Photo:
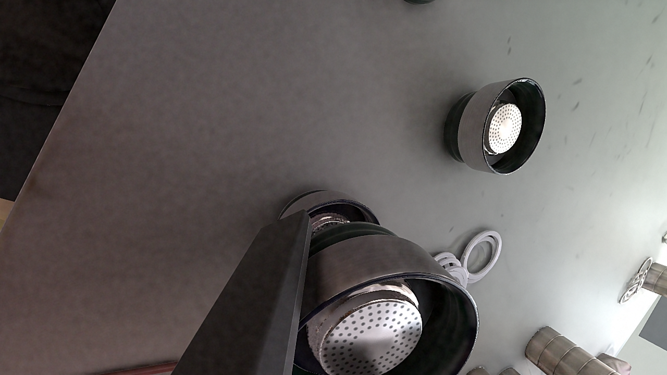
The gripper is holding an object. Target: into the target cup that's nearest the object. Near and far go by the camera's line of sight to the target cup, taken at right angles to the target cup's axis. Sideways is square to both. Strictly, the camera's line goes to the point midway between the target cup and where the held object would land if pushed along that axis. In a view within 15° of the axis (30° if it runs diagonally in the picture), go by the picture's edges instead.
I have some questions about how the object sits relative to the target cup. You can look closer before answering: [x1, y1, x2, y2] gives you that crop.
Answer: [190, 85, 480, 375]
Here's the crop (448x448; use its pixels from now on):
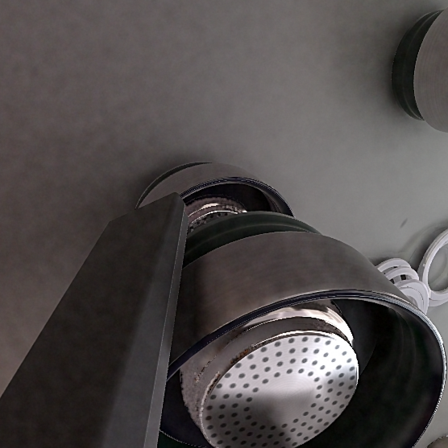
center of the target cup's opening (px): (223, 262)
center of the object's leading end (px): (243, 299)
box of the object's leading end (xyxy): [140, 210, 334, 375]
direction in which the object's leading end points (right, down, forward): [-0.22, -0.32, 0.92]
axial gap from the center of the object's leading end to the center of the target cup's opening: 28 mm
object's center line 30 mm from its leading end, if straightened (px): (301, 387)
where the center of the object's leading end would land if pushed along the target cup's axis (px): (212, 252)
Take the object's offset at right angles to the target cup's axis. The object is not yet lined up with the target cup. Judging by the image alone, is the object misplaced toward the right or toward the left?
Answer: Toward the left
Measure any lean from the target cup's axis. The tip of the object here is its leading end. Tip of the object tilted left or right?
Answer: Right
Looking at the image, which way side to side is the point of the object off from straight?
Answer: Right
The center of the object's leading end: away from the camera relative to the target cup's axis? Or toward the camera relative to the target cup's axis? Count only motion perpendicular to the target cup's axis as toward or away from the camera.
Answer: toward
